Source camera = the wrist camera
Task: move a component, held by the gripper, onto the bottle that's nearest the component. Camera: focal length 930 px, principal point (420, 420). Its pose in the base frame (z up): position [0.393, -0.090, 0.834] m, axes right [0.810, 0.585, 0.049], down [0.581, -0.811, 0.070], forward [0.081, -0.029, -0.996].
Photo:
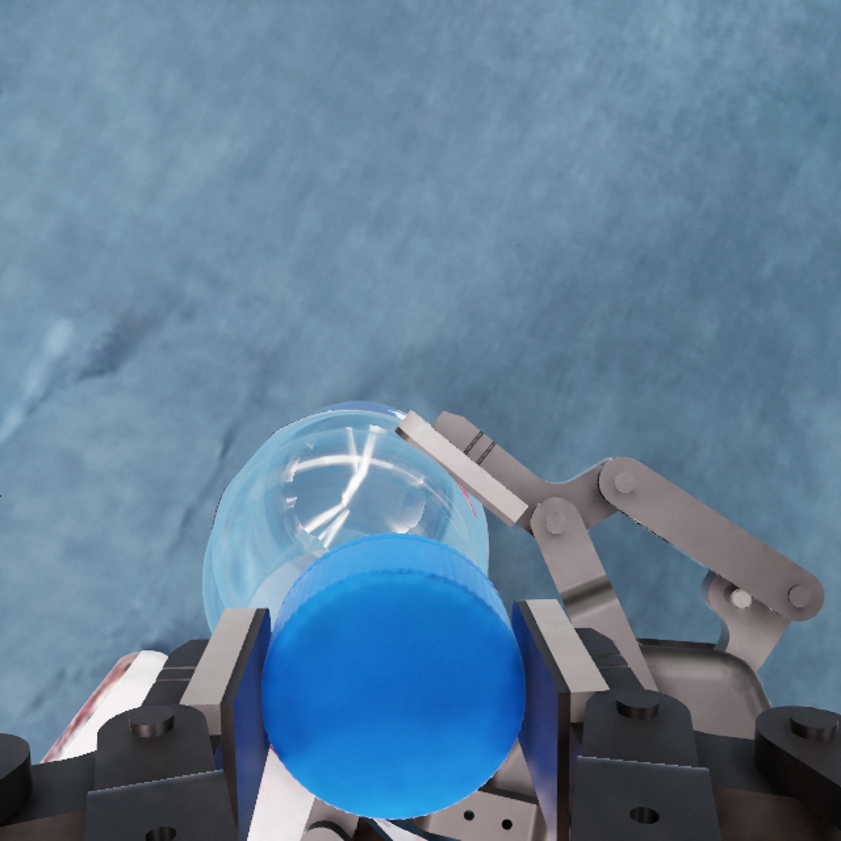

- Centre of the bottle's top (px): (336, 644)
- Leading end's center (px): (392, 647)
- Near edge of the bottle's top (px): (340, 547)
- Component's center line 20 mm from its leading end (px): (394, 700)
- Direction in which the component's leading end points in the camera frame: [-0.05, -0.16, 0.99]
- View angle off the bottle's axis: 18 degrees
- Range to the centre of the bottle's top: 16.7 cm
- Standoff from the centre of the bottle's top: 4.0 mm
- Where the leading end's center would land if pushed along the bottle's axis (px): (392, 639)
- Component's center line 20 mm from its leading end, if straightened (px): (394, 689)

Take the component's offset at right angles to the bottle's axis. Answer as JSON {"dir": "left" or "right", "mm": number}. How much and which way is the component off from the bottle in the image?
{"dir": "right", "mm": 9.6}

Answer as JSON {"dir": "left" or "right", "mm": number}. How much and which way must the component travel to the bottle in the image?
{"dir": "left", "mm": 9.6}

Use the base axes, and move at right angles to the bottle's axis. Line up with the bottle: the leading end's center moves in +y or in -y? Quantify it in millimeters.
-y, 6.1 mm

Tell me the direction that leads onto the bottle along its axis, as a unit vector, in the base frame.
[0.00, 0.00, -1.00]

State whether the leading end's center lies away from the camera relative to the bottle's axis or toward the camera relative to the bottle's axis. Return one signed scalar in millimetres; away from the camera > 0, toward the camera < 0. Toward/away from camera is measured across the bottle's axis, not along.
-1.0

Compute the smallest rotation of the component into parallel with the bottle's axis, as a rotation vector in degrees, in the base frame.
[-4, -3, 0]

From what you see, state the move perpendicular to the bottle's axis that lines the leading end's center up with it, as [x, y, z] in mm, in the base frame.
[-7.4, -6.1, 0.0]

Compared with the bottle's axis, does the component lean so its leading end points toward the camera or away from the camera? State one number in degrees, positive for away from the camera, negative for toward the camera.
-5

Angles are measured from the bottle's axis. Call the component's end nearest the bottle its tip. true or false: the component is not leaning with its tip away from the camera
true

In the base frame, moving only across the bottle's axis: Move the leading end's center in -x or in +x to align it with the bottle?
-x
